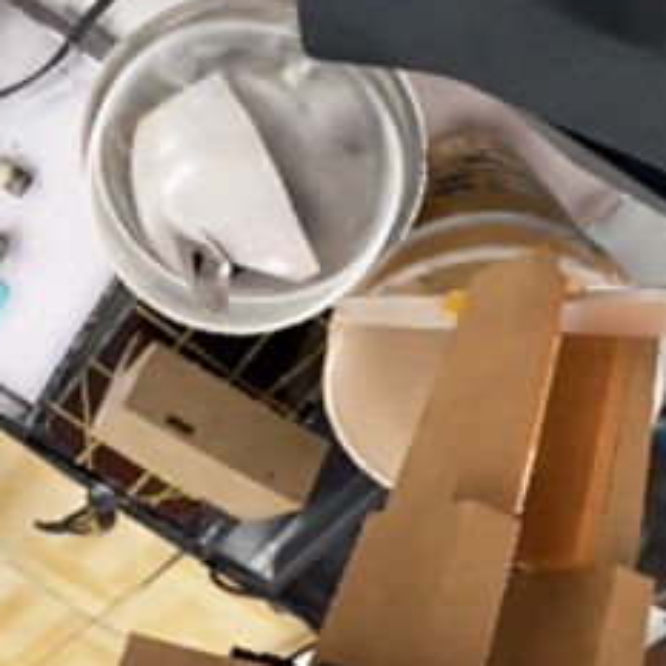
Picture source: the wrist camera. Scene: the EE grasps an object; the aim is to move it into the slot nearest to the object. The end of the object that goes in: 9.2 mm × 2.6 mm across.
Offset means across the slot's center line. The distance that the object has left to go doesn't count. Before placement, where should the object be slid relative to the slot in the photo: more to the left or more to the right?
It should be slid more to the right.

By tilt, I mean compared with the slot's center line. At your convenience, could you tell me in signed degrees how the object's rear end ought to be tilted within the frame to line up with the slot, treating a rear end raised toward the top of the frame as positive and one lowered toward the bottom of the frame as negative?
+19°

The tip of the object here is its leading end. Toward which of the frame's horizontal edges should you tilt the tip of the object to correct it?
Toward the bottom edge

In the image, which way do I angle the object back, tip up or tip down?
Tip down

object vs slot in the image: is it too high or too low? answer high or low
high

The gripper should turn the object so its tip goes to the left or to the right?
So the tip goes to the left.

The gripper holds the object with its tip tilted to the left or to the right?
The tip is tilted to the right.

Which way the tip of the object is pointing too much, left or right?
It points too much to the right.
